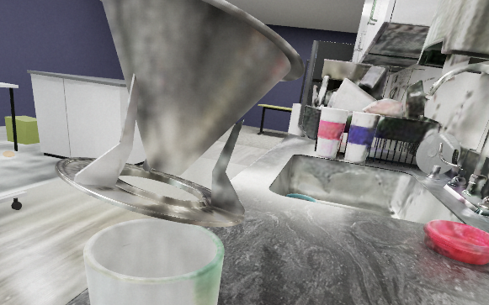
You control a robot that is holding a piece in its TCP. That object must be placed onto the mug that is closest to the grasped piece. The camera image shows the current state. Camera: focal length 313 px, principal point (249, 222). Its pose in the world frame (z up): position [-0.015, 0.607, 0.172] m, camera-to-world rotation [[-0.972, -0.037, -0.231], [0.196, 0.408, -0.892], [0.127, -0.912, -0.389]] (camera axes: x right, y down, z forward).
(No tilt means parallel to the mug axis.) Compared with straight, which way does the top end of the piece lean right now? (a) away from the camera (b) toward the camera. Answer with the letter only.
a

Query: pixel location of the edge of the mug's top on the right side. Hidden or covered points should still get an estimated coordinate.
(223, 243)

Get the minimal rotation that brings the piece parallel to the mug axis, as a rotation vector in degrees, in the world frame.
[-6, 13, 0]

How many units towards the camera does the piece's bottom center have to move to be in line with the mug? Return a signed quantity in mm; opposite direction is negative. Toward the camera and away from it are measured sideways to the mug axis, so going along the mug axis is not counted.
-1.4

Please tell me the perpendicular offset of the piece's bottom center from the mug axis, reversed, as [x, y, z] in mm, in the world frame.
[0.1, -1.4, 0.0]

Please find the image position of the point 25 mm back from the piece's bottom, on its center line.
(171, 146)

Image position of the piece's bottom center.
(159, 190)

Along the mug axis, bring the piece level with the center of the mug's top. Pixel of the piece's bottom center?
(158, 244)

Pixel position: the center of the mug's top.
(158, 243)

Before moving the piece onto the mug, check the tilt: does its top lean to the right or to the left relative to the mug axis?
right

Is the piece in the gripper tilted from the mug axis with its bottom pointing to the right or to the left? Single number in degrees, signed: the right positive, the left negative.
-13.6

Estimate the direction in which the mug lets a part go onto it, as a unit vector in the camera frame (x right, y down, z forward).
[-0.13, 0.91, 0.39]

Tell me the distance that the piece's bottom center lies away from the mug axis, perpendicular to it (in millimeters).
1.4
